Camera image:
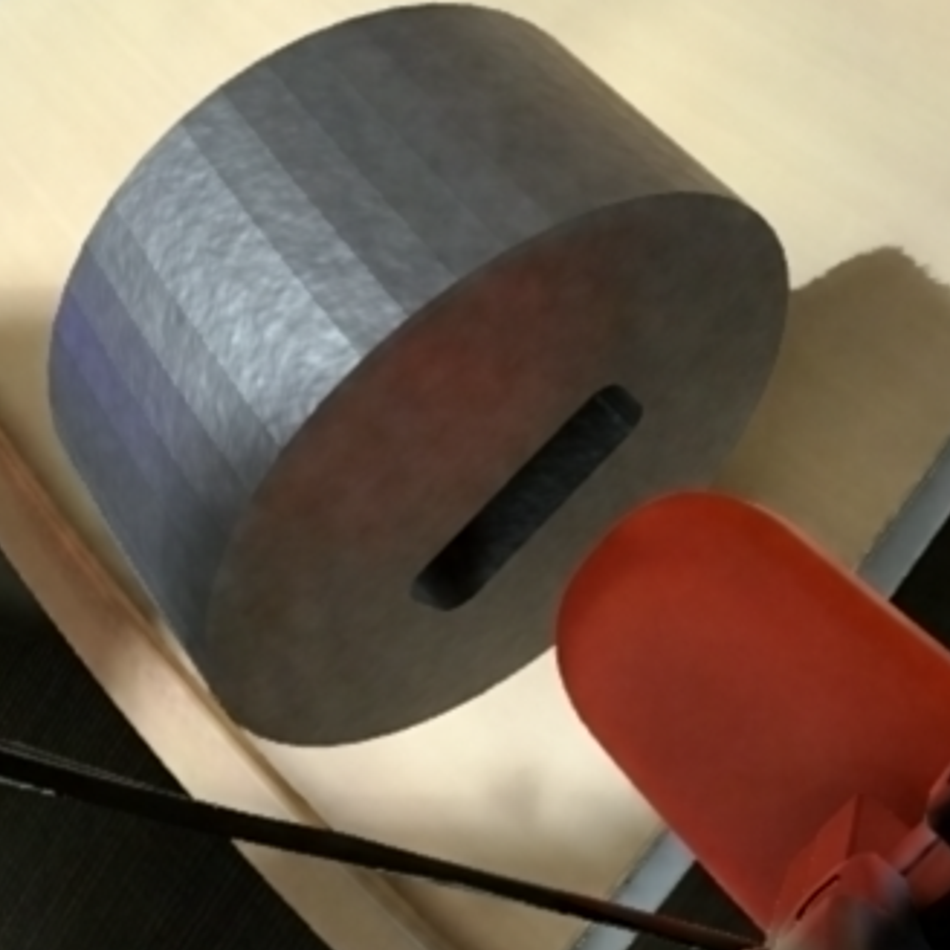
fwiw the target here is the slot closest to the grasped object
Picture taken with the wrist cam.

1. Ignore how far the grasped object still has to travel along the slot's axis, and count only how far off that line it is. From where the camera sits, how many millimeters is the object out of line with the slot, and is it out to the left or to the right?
3.9 mm, to the right
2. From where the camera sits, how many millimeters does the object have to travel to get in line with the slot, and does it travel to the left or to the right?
3.9 mm, to the left
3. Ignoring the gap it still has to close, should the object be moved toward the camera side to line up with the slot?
Yes
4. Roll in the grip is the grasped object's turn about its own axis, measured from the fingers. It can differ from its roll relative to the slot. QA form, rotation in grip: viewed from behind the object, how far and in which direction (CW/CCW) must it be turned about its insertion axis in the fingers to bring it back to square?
2° CW
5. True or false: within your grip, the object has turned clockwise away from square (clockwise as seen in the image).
False
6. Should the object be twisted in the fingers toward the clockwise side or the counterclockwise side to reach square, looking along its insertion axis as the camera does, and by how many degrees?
the clockwise side, 2 degrees
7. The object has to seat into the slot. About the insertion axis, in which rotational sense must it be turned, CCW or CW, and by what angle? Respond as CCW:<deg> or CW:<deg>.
CW:8
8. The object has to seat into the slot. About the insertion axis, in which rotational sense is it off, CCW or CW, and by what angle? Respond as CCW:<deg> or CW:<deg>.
CCW:8
